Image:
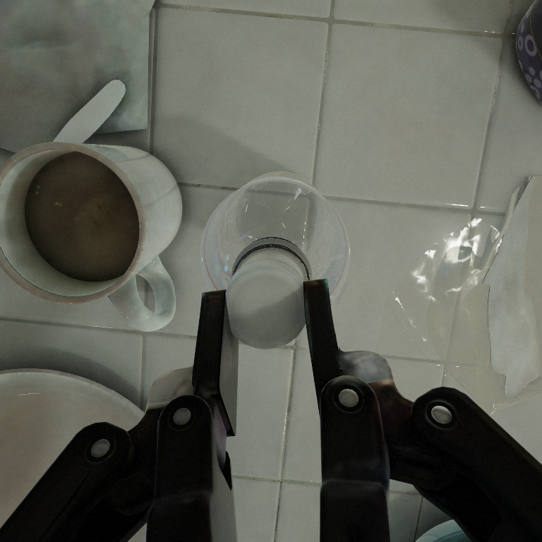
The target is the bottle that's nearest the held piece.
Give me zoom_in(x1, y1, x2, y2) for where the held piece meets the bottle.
zoom_in(200, 230, 350, 380)
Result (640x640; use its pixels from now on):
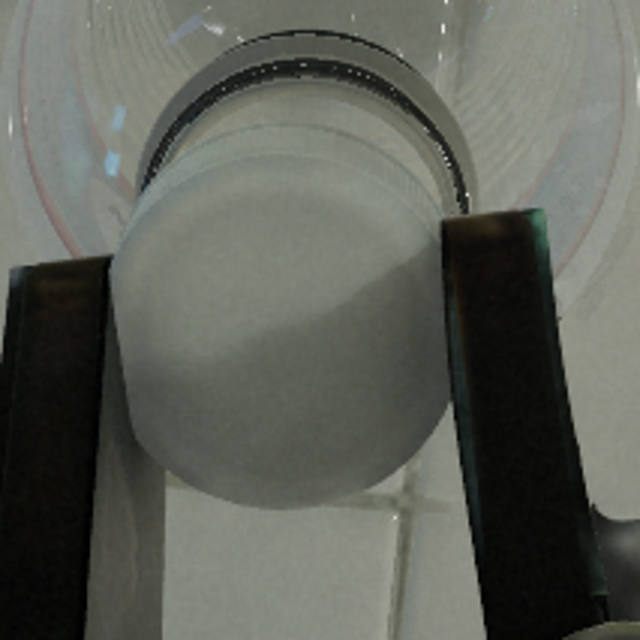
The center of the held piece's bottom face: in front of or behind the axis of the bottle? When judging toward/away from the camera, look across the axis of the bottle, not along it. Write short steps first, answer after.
Leading end at x=287, y=292, bottle at x=301, y=240
Gap along the axis ≈ 4.0 mm
Pushed straight on, it lands at x=289, y=278
Its miss has a component of 39.4 px away from the viewer
Scale that way ≈ 12.88 px/mm
Offset = 39.4 / 12.88 = 3.1 mm
Answer: behind
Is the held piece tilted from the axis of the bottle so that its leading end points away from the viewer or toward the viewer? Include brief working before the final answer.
If it were straight, the held piece would be seen about 16° from end-on
It's seen about 14° from end-on
Its tail end leans 16 - 14 = 2° toward the viewer, so its leading end points away from the viewer
Answer: away
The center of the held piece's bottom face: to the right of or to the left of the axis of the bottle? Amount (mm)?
left, 0.5 mm
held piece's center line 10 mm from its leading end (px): x=282, y=328
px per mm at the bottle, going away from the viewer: 12.9
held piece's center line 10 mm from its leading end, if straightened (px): x=281, y=332
